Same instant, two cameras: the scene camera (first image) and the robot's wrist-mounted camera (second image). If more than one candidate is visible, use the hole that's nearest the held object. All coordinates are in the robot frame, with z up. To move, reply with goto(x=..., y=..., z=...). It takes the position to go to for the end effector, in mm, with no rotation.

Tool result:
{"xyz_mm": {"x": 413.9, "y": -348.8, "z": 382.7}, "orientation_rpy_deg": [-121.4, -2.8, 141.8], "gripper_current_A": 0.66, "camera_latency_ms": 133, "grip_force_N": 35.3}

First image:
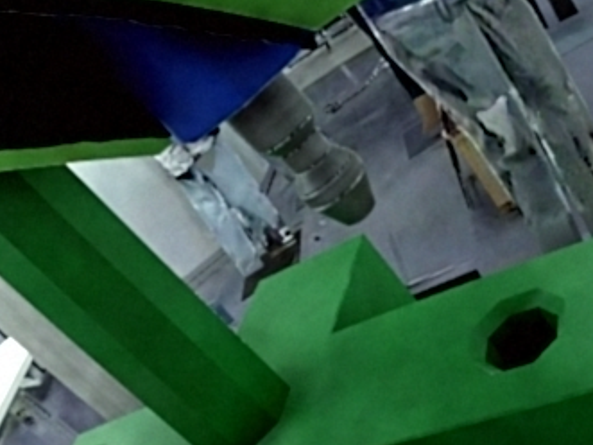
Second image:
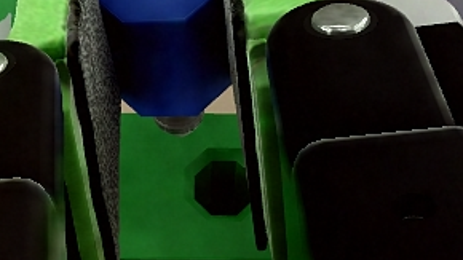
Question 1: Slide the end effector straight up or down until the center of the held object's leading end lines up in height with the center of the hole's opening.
goto(x=413.9, y=-348.8, z=361.9)

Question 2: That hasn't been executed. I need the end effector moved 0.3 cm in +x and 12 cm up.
goto(x=416.9, y=-348.8, z=502.7)
